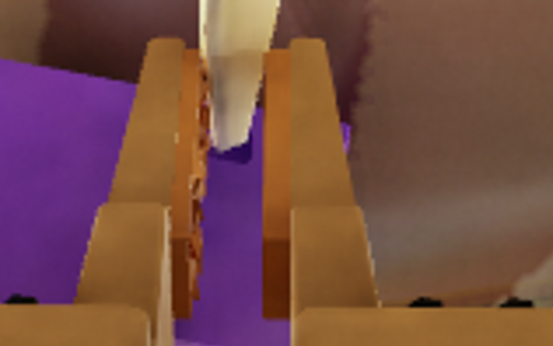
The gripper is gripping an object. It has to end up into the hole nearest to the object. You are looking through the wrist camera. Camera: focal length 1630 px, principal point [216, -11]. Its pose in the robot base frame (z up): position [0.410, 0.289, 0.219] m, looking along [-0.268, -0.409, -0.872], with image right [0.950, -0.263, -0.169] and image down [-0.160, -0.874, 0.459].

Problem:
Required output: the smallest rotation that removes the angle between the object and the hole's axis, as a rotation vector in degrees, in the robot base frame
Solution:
[2, -1, 1]
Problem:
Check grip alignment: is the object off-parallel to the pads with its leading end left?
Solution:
yes
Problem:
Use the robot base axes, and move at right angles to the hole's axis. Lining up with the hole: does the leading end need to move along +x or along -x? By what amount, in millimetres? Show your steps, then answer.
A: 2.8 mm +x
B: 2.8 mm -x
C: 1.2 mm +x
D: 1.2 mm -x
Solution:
Move right ≈ -1.3 mm, along [0.95, -0.27, -0.16]
Move farther from the camera ≈ 8.4 mm, along [0.00, 0.51, -0.86]
x: -1.3 × 0.95 + 8.4 × 0.0 = -1.2 mm
Final answer: D
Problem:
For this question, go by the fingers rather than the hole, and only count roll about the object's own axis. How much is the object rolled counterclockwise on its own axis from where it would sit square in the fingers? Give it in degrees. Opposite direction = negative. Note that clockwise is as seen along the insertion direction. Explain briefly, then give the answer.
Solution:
Across its leading end, its midline runs from [213, 148] to [246, 136]
Square in the fingers, that would run from [211, 141] to [248, 143]
So it's rolled about 26° counterclockwise
Final answer: 26
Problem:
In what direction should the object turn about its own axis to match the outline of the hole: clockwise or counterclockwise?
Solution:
clockwise
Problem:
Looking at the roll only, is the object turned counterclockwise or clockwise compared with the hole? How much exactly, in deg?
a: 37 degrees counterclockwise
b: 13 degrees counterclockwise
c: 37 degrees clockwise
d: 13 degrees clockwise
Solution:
a
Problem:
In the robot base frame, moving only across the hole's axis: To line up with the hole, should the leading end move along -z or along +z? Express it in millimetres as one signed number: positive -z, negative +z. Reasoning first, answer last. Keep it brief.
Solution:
Move right ≈ -1.3 mm, along [0.95, -0.27, -0.16]
Move farther from the camera ≈ 8.4 mm, along [0.00, 0.51, -0.86]
z: -1.3 × -0.16 + 8.4 × -0.86 = -7.0 mm
Final answer: 7.0
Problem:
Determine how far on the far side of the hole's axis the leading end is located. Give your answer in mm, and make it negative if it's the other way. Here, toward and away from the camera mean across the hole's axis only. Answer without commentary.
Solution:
-8.4
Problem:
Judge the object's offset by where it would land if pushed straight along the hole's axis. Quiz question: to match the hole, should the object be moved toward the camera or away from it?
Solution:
Away from it
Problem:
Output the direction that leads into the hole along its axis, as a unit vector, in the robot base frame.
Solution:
[-0.31, -0.82, -0.48]
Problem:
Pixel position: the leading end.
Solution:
[229, 142]
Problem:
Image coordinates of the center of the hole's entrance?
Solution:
[220, 143]
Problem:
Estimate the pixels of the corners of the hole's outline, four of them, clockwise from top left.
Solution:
[191, 122], [257, 135], [250, 165], [183, 152]
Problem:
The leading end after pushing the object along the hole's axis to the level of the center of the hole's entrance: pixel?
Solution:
[228, 197]
